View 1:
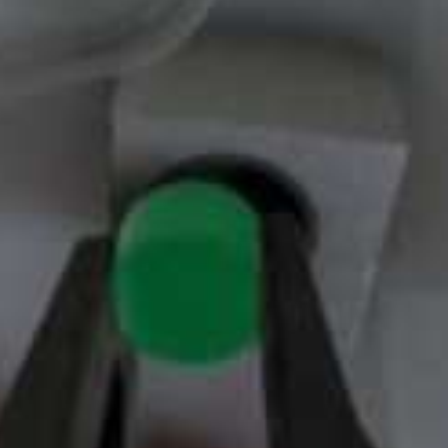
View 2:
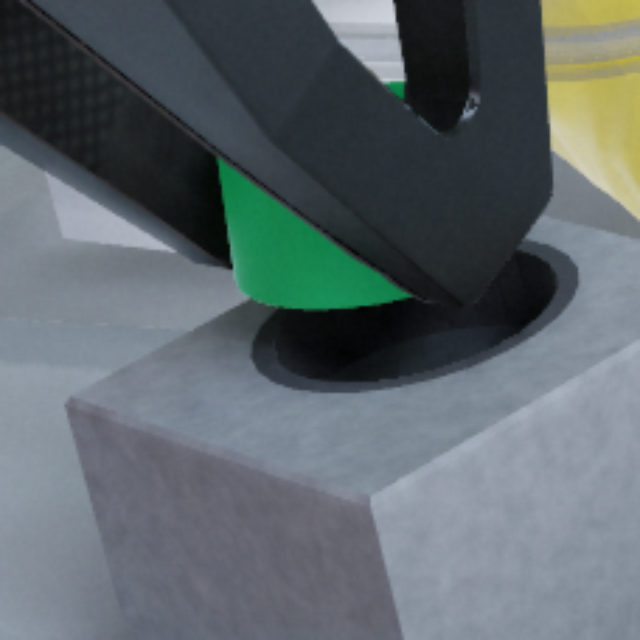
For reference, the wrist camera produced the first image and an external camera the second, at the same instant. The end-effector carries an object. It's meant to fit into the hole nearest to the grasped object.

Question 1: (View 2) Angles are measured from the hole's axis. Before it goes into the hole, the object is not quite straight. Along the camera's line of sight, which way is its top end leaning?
Away from the camera
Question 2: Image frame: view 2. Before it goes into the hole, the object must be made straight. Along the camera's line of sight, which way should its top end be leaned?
Toward the camera
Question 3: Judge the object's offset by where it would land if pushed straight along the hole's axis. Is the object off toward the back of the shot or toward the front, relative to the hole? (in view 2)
Toward the back
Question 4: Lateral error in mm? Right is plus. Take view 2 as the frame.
-2.8 mm
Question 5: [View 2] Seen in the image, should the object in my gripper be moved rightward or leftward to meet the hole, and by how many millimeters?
Rightward, 2.8 mm
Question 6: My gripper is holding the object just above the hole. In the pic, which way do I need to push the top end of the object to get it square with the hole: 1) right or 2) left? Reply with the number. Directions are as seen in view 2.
2
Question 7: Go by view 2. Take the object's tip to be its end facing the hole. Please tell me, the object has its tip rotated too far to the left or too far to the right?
Too far to the left.
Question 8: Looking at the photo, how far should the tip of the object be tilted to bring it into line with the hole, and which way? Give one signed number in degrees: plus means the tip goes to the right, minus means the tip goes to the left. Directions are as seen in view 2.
6°
